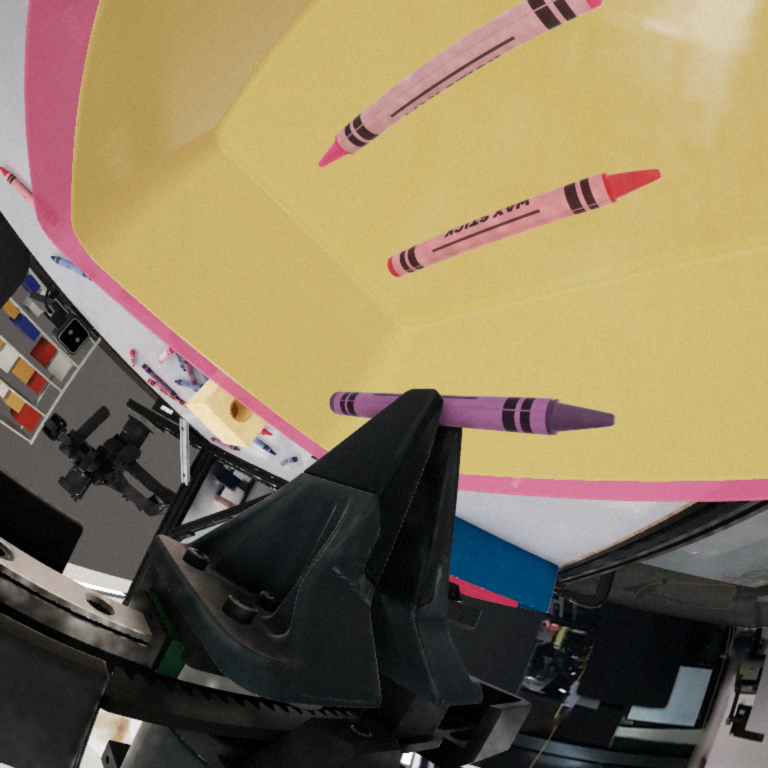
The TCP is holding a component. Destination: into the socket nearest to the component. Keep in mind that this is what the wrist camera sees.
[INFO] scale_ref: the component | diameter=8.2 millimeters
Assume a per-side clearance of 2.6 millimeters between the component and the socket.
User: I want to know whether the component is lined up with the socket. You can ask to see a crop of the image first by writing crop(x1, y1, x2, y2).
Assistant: crop(190, 320, 440, 570)
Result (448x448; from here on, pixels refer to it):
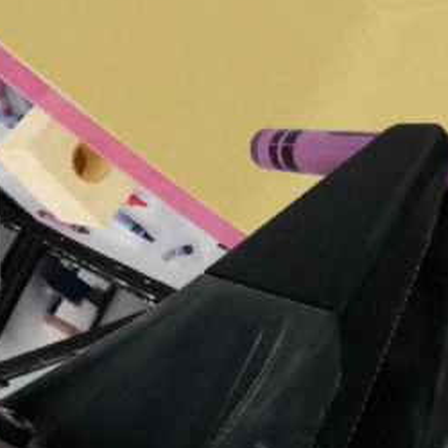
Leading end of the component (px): (265, 148)
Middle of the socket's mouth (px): (92, 160)
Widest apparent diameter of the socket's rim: 46 px
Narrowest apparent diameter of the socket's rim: 41 px
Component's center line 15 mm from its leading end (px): (314, 152)
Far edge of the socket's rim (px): (113, 159)
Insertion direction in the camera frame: [-0.67, 0.07, 0.73]
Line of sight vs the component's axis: 36°
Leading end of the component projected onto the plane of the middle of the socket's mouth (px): (99, 158)
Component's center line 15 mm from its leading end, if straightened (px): (313, 145)

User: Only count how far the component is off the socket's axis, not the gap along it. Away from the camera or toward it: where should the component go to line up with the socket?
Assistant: Toward it

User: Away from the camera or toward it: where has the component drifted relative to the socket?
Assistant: Away from it

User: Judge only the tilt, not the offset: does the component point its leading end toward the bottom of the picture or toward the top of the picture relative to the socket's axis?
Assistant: Up
